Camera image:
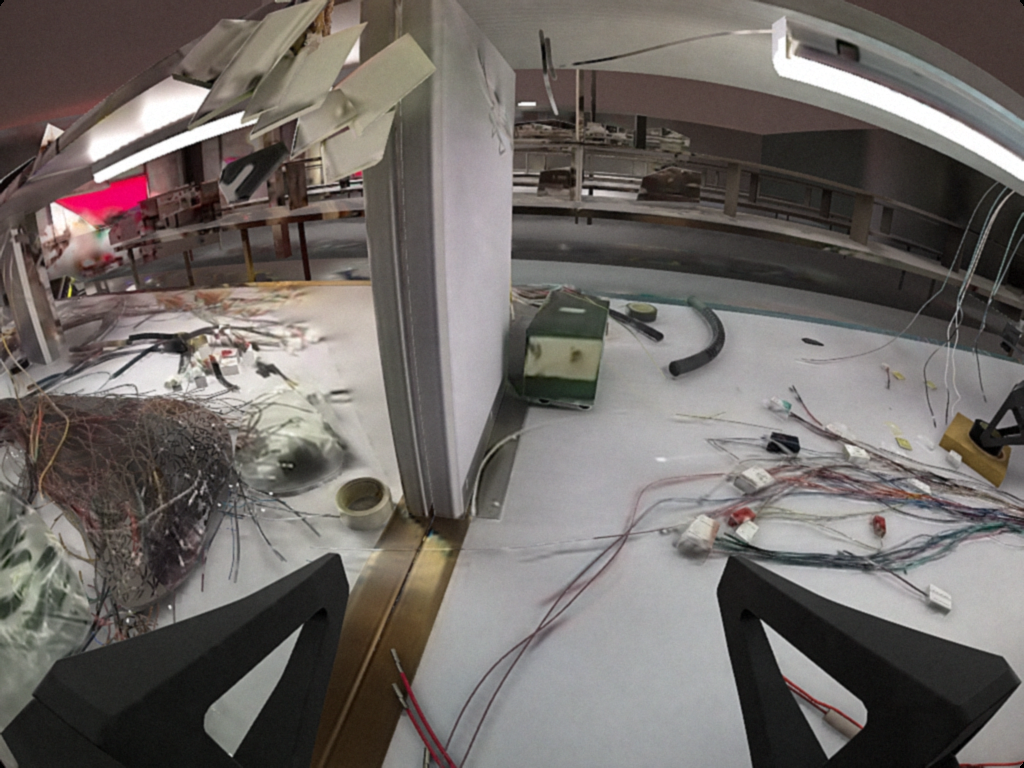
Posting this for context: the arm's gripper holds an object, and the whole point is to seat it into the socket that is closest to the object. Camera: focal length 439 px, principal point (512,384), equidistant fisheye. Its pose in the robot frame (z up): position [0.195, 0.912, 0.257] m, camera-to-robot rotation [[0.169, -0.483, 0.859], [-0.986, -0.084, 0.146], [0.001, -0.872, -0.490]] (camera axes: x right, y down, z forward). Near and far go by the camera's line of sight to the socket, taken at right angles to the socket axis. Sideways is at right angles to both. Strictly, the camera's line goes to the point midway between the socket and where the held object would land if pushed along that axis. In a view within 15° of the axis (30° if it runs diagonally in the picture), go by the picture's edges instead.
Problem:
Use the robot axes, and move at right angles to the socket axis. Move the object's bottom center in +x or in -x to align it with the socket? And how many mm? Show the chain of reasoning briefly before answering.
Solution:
Move down in the image ≈ 5.7 mm, along [-0.85, -0.52, 0.00]
Move away from the camera ≈ 11.7 mm, along [0.52, -0.85, 0.00]
x: 5.7 × -0.85 + 11.7 × 0.52 = 1.2 mm
Final answer: +x, 1.2 mm

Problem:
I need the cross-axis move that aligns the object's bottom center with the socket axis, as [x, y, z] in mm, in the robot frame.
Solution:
[1.2, -13.0, 0.0]

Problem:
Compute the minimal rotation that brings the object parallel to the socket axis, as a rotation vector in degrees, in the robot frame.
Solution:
[-4, -1, 0]

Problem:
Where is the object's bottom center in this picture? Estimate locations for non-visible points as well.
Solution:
(983,444)

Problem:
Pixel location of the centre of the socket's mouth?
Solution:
(987,445)

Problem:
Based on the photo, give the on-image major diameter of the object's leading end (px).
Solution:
38 px

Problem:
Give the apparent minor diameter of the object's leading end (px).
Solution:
11 px

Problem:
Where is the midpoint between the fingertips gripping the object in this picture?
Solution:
(984,437)

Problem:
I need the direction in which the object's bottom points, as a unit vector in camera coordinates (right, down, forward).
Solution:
[-0.08, 0.87, 0.48]

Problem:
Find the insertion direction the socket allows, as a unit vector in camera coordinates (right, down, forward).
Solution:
[0.00, 0.87, 0.49]

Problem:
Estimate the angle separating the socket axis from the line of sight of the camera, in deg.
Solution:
71 degrees

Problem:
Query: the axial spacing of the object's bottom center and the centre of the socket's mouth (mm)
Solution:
2.3 mm

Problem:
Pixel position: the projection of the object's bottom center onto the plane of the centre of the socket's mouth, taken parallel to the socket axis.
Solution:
(983,445)
